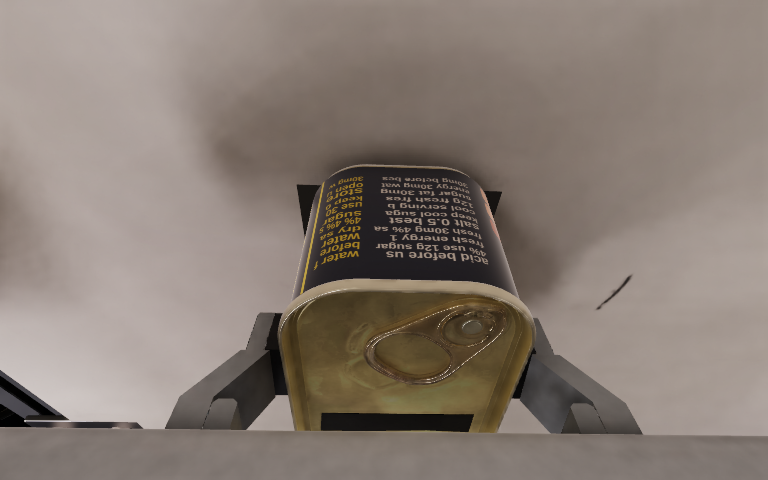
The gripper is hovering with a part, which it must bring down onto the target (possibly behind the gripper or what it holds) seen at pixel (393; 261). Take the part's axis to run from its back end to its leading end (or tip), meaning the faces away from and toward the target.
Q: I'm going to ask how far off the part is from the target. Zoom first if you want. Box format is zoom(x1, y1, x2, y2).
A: zoom(220, 50, 620, 450)
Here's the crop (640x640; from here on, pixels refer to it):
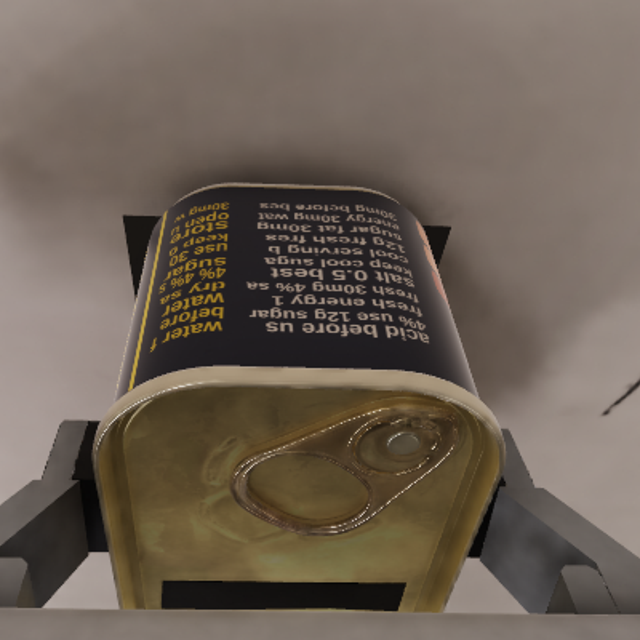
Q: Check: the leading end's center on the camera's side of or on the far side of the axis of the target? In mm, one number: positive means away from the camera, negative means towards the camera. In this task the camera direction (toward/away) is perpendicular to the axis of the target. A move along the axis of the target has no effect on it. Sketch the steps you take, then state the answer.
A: Leading end at (278, 366), target at (277, 338)
Gap along the axis ≈ 7.0 mm
Pushed straight on, it lands at (278, 340)
Its miss has a component of 2.0 px away from the camera
Scale that way ≈ 2.79 px/mm
Offset = 2.0 / 2.79 = 0.7 mm
So: +0.7
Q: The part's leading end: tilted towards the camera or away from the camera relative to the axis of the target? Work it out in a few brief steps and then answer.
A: Leading end at (278, 366)
50 mm back along its center line: (285, 586)
If it were straight, that would be at (282, 603)
The difference has a component of 14.2 px towards the camera
At about 2.11 px/mm, that's 14.2 / 2.11 = 6.7 mm
Its back end leans asin(6.7 / 50) = 8° that way, so its leading end points away from the camera
So: Away
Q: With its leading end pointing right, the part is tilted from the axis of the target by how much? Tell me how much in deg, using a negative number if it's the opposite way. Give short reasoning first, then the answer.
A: Leading end at (278, 366)
50 mm back along its center line: (285, 586)
If it were straight, that would be at (282, 603)
The difference has a component of 3.0 px right
At about 5.96 px/mm, that's 3.0 / 5.96 = 0.5 mm
Its back end leans asin(0.5 / 50) = 1° that way, so its leading end points left
So: -1
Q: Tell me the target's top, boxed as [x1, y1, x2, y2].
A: [121, 213, 453, 427]
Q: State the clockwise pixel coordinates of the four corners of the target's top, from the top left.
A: (121, 213), (453, 225), (387, 427), (149, 420)
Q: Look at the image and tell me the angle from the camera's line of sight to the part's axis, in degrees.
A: 46
